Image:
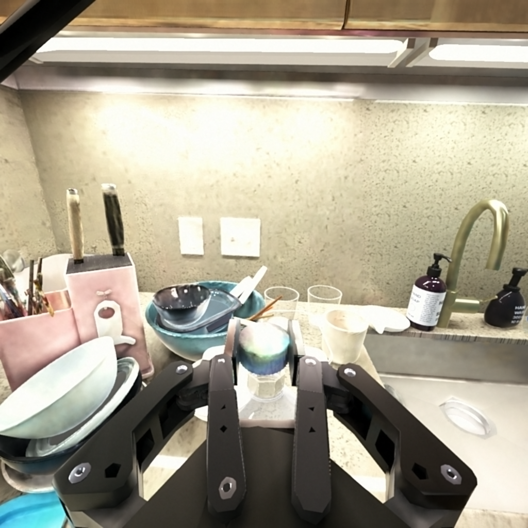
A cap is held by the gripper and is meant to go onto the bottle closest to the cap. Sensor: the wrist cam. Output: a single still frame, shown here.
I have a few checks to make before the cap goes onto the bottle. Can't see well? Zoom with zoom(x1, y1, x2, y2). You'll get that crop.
zoom(200, 310, 310, 420)
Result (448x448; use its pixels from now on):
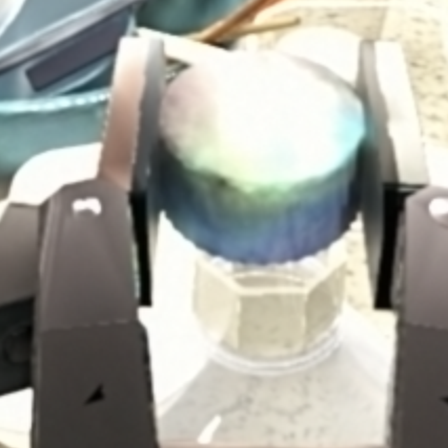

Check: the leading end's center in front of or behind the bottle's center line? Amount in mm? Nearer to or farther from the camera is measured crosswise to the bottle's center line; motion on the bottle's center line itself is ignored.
9.2 mm in front
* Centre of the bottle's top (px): (268, 236)
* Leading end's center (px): (259, 184)
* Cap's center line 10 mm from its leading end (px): (262, 136)
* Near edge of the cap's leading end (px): (255, 268)
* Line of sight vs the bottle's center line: 49°
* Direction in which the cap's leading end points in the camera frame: [-0.04, 0.92, 0.39]
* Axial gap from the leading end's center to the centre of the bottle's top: 18.4 mm
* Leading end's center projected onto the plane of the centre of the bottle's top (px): (255, 274)
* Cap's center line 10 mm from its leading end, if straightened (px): (262, 133)
